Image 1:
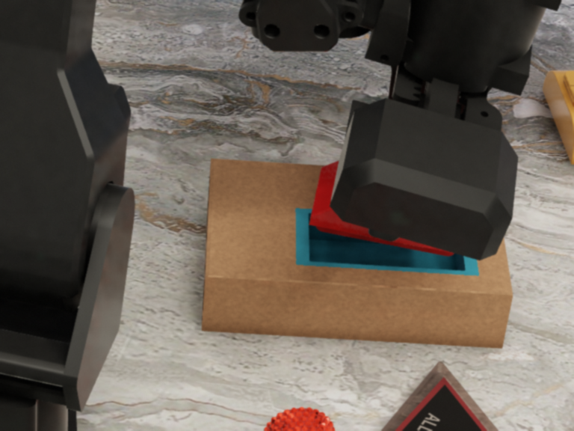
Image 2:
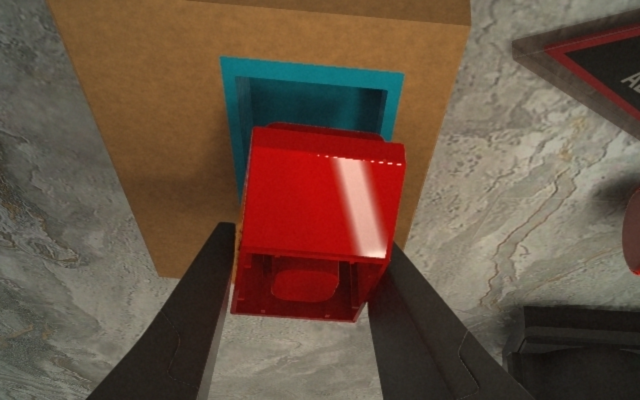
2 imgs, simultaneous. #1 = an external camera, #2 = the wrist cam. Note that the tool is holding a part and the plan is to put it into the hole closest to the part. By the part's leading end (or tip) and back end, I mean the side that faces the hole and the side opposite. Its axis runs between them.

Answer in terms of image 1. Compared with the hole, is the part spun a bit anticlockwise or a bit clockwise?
clockwise
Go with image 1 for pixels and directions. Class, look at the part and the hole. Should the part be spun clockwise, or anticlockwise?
anticlockwise
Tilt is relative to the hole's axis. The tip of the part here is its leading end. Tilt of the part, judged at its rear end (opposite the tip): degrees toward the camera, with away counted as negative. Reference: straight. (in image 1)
5.5°
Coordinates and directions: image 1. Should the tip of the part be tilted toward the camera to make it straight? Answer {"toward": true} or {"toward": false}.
{"toward": true}
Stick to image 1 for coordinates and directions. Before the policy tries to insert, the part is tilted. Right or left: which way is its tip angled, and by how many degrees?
Left, 2.9 degrees
